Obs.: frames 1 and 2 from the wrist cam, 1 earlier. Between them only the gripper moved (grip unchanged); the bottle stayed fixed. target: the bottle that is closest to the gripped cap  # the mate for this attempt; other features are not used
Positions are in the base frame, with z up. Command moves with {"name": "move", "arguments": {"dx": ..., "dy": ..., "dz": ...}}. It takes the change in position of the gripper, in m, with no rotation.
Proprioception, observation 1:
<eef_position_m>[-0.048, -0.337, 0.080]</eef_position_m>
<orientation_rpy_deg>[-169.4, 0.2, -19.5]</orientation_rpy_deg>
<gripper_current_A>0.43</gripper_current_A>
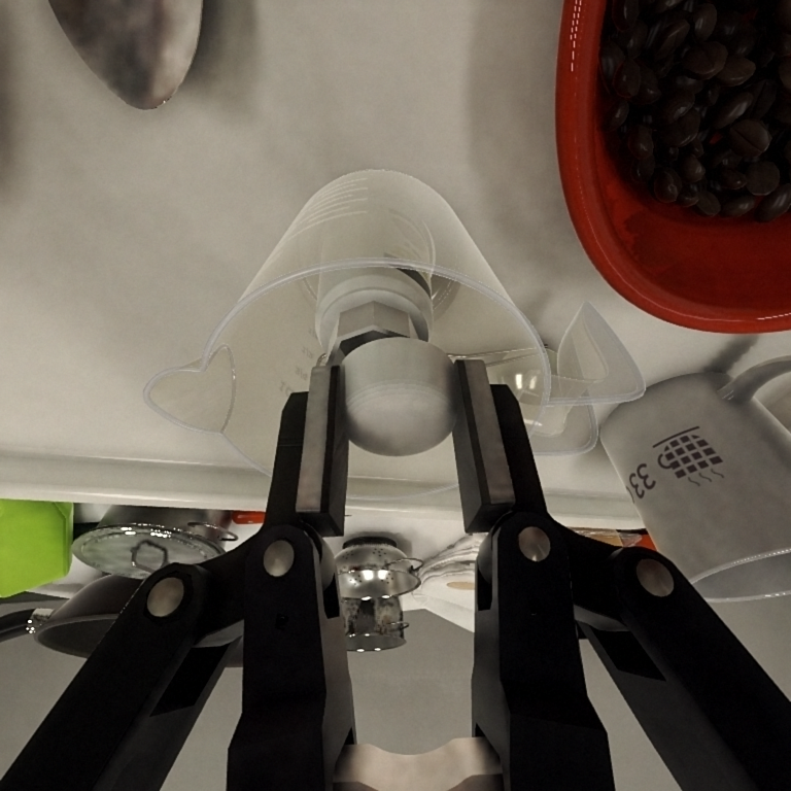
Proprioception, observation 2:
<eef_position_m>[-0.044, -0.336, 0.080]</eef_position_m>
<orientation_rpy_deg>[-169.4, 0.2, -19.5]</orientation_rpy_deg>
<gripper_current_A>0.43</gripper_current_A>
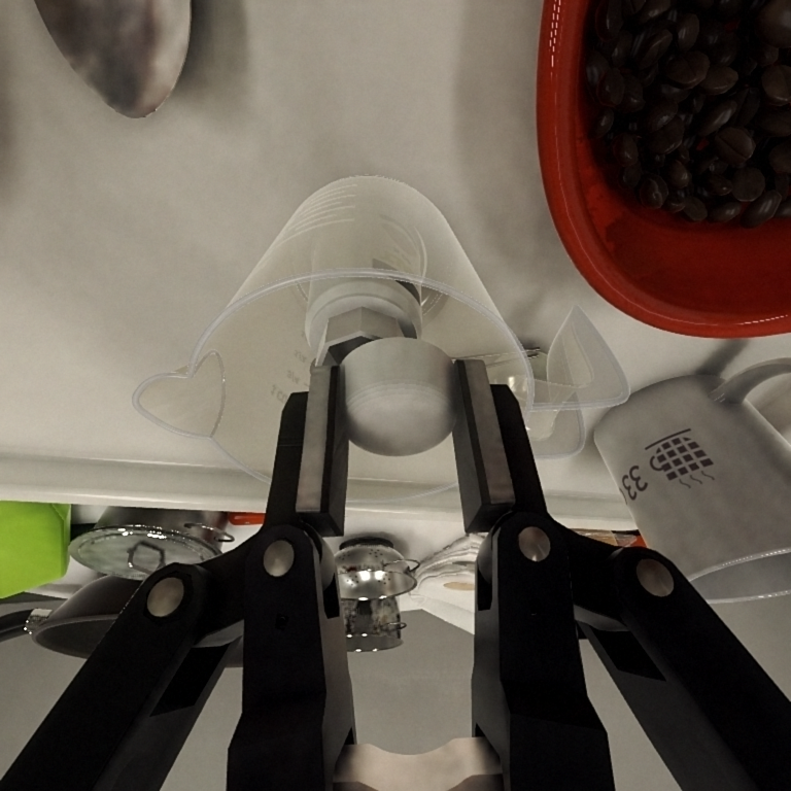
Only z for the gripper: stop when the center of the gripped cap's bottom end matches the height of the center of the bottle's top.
{"name": "move", "arguments": {"dx": 0.000, "dy": 0.000, "dz": -0.005}}

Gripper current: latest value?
0.43 A
